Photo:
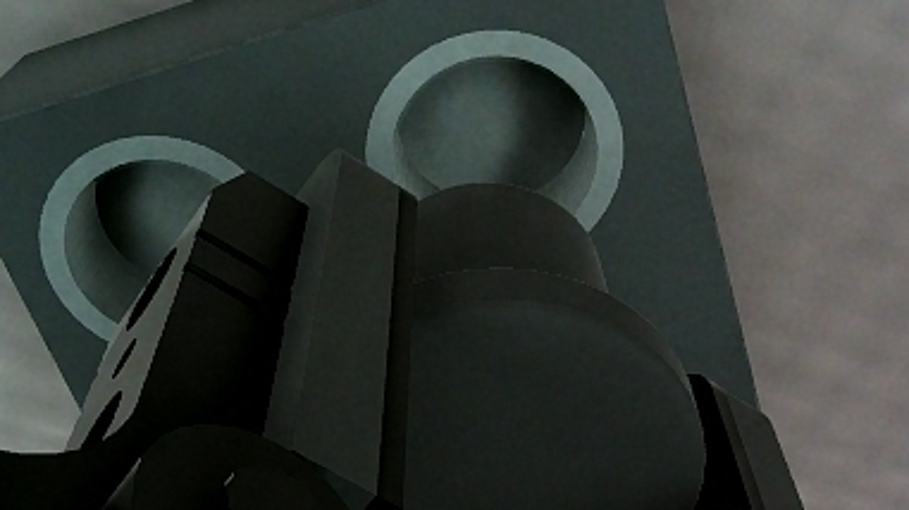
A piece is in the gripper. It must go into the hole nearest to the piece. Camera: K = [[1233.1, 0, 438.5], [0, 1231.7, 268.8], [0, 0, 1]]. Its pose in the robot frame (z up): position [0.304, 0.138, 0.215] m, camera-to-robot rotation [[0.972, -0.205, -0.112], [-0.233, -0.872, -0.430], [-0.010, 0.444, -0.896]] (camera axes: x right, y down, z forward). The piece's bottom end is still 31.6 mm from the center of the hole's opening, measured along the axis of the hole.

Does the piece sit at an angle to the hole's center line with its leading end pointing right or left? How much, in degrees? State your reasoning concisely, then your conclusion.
Leading end at x=483, y=278
20 mm back along its center line: x=492, y=416
If it were straight, that would be at x=489, y=396
The difference has a component of 1.7 px right
At about 12.98 px/mm, that's 1.7 / 12.98 = 0.1 mm
Its tail end leans asin(0.1 / 20) = 0° that way
Answer: 0°
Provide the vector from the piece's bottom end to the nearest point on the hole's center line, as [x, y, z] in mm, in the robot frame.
[1.9, -0.7, 0.0]
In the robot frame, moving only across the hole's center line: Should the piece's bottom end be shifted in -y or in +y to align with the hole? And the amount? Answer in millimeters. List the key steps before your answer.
Move right ≈ 2.0 mm, along [0.99, -0.15, 0.00]
Move away from the camera ≈ 0.4 mm, along [-0.15, -0.99, 0.00]
y: 2.0 × -0.15 + 0.4 × -0.99 = -0.7 mm
Answer: -y, 0.7 mm
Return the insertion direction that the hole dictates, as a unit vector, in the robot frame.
[0.00, 0.00, -1.00]
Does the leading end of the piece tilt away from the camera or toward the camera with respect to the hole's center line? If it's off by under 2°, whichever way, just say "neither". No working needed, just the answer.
toward
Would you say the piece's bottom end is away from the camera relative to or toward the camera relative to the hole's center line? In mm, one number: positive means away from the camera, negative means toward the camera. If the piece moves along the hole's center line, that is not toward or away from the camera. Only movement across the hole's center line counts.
-0.4
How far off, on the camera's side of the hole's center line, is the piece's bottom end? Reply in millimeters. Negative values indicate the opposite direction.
0.4
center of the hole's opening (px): x=494, y=156
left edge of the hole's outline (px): x=391, y=163
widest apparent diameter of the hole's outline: 207 px
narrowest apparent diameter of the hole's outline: 192 px
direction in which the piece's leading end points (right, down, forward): [0.00, -0.53, 0.85]
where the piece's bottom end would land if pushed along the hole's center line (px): x=477, y=154
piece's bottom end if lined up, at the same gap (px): x=505, y=281
